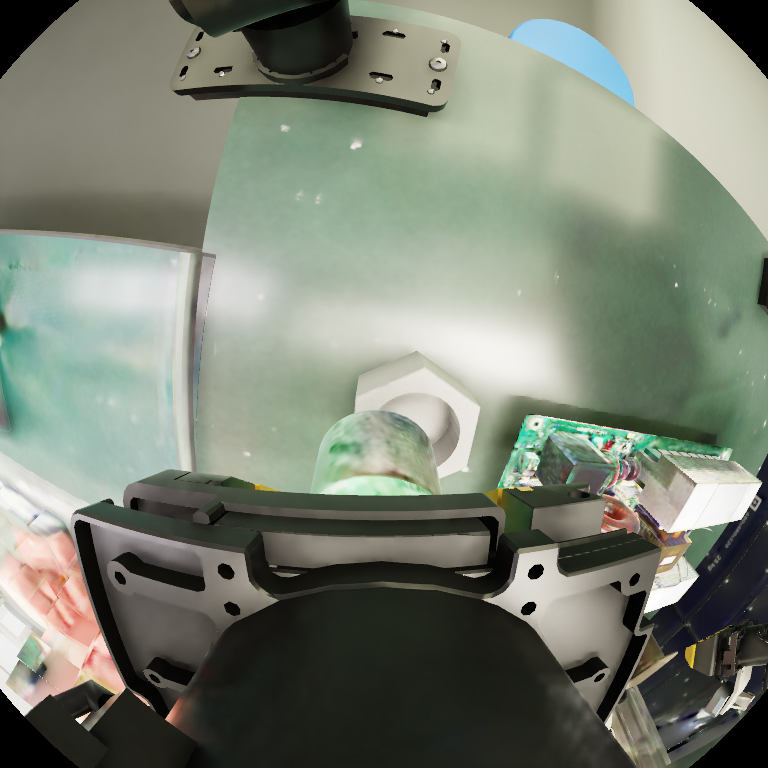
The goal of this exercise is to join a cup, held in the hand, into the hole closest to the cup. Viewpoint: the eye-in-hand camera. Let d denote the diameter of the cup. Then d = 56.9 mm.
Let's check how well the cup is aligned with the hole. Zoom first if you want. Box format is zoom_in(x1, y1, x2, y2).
zoom_in(230, 300, 490, 560)
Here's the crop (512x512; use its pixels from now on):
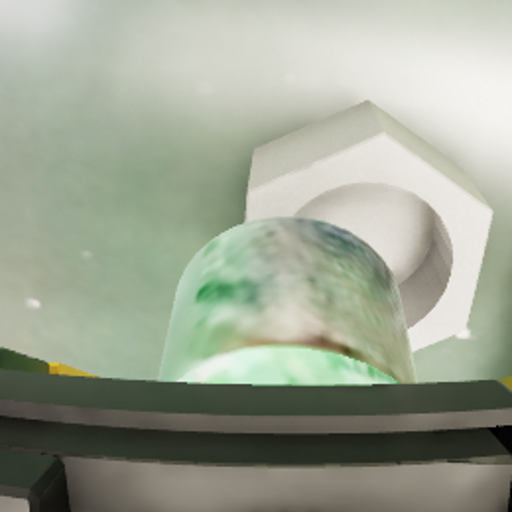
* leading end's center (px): (287, 315)
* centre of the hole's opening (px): (364, 267)
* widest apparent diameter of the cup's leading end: 225 px
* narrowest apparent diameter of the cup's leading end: 185 px
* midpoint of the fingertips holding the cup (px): (286, 437)
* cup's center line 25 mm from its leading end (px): (287, 379)
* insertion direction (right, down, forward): [-0.02, -0.33, 0.94]
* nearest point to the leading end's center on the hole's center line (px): (382, 350)
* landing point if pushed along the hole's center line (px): (287, 236)
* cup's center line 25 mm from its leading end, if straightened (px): (288, 376)
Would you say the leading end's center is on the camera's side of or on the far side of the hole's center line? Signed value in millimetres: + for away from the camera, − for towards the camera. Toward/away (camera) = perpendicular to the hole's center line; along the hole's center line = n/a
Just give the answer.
-14.3
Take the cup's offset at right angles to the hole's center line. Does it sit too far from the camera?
No.
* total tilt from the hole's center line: 2.0°
